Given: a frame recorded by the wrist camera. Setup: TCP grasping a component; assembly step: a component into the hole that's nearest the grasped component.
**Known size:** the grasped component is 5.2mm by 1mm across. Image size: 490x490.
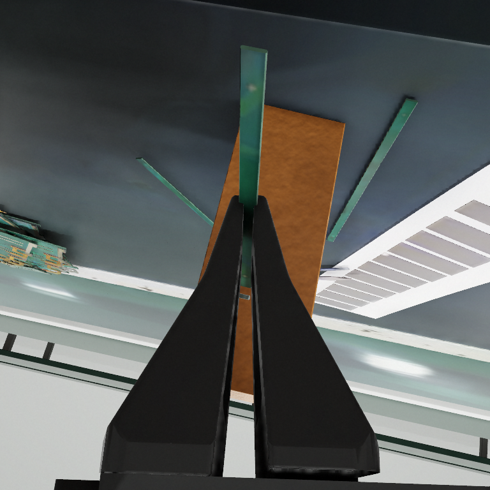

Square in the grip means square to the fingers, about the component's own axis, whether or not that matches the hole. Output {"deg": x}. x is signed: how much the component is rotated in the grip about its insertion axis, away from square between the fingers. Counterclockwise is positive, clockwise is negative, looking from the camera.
{"deg": -12.8}
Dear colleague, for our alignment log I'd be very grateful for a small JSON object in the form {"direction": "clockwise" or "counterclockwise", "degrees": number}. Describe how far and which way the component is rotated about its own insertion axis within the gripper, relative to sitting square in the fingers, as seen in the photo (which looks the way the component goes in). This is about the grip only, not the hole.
{"direction": "clockwise", "degrees": 12.8}
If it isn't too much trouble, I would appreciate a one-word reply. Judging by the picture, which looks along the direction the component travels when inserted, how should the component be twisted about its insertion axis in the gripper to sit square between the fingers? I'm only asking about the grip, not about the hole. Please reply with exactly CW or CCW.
CCW
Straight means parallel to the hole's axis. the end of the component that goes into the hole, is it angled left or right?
right
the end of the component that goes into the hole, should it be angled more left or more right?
left
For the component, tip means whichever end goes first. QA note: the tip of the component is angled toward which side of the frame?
Right
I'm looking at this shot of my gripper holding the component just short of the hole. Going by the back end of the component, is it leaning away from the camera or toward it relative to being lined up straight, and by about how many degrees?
Away from the camera, 6.6°
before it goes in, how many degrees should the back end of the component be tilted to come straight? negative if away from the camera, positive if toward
+6.6°
